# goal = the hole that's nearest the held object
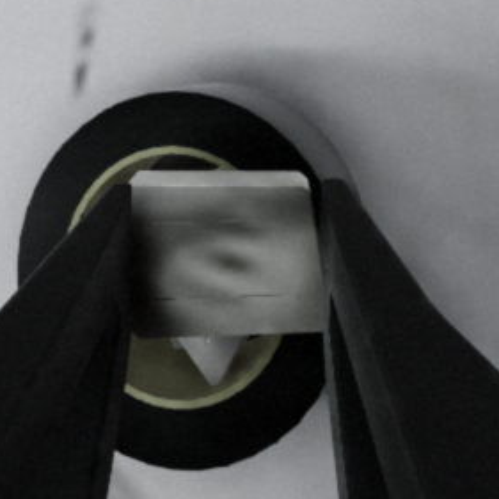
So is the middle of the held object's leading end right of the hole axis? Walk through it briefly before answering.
Leading end at (230, 238), hole at (172, 274)
Gap along the axis ≈ 5.7 mm
Pushed straight in, it lands at (242, 228)
Its miss has a component of 69.2 px right
Scale that way ≈ 5.93 px/mm
Offset = 69.2 / 5.93 = 11.7 mm
Answer: yes

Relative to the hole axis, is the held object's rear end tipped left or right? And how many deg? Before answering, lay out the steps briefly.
Leading end at (230, 238)
10 mm back along its center line: (227, 263)
If it were straight, that would be at (205, 258)
The difference has a component of 20.6 px right
At about 6.96 px/mm, that's 20.6 / 6.96 = 3.0 mm
Its rear end leans asin(3.0 / 10) = 17° that way, so its leading end points left
Answer: right, 17°

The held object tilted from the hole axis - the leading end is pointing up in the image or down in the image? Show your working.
Leading end at (230, 238)
10 mm back along its center line: (227, 263)
If it were straight, that would be at (205, 258)
The difference has a component of 3.9 px down in the image
At about 7.79 px/mm, that's 3.9 / 7.79 = 0.5 mm
Its rear end leans asin(0.5 / 10) = 3° that way, so its leading end points up in the image
Answer: up

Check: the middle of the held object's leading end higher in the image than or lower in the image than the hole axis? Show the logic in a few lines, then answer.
Leading end at (230, 238), hole at (172, 274)
Gap along the axis ≈ 5.7 mm
Pushed straight in, it lands at (242, 228)
Its miss has a component of 51.2 px up in the image
Scale that way ≈ 6.65 px/mm
Offset = 51.2 / 6.65 = 7.7 mm
Answer: higher
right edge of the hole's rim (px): (285, 283)
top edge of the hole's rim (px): (175, 153)
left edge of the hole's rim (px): (67, 265)
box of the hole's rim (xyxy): [69, 153, 284, 400]
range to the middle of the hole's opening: 12.6 cm
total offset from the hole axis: 14.0 mm
